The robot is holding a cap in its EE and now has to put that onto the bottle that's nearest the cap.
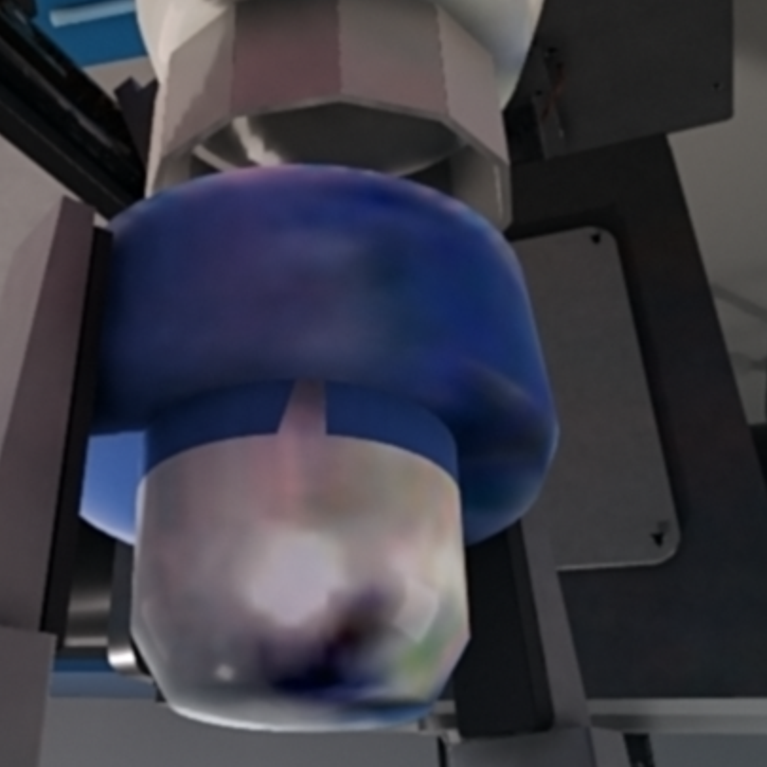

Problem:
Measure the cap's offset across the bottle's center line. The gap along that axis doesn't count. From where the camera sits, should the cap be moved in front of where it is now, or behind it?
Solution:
behind
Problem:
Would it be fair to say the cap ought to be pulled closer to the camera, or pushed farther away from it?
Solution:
pushed
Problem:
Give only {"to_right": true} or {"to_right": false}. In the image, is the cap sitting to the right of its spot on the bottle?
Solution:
{"to_right": false}
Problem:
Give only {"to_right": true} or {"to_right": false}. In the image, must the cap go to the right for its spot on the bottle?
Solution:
{"to_right": true}
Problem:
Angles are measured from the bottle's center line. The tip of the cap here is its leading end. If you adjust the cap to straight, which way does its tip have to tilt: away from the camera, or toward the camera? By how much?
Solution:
Toward the camera, 6 degrees
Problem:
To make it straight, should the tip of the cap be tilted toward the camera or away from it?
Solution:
The tip should be tilted 6° toward the camera.
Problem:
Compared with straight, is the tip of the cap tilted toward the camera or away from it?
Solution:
The tip is tilted 6° away from the camera.
